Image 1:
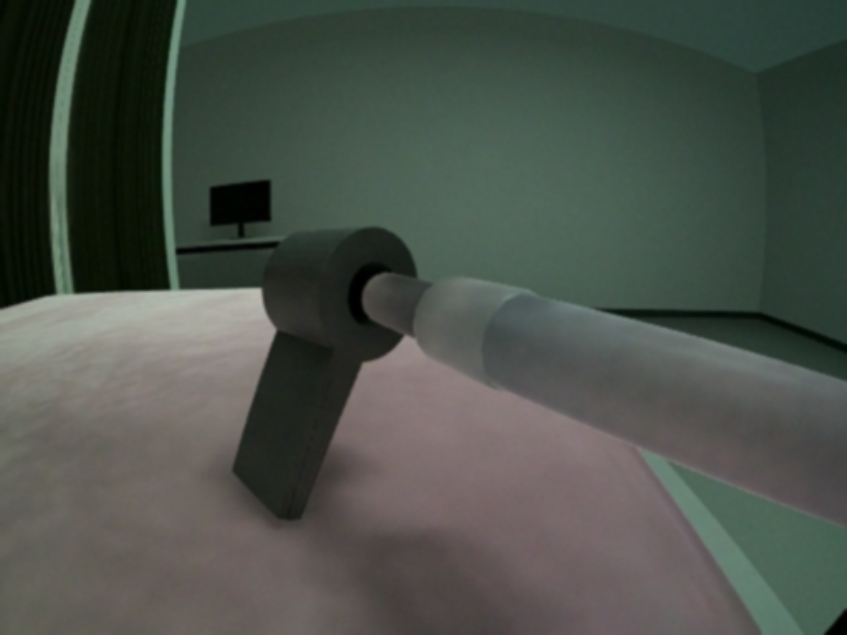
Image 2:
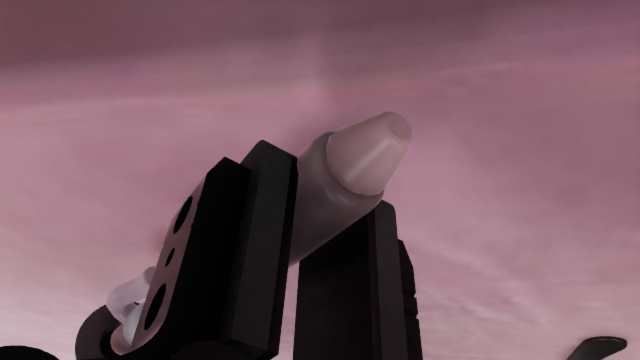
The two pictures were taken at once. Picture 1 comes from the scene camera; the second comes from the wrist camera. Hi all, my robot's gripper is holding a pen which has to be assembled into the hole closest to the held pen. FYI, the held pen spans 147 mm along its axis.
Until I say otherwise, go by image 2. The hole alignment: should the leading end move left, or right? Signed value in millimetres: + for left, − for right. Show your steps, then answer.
Leading end at (125, 341), hole at (121, 342)
Gap along the axis ≈ 3.3 mm
Pushed straight in, it lands at (124, 343)
Its miss has a component of 2.9 px right
Scale that way ≈ 2.97 px/mm
Offset = 2.9 / 2.97 = 1.0 mm
Final answer: 1.0
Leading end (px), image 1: (381, 296)
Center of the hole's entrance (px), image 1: (374, 295)
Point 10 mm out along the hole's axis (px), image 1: (408, 300)
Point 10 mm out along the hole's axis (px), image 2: (123, 335)
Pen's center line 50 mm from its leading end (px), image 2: (174, 303)
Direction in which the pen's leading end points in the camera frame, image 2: [-0.55, 0.43, 0.72]
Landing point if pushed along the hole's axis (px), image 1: (370, 295)
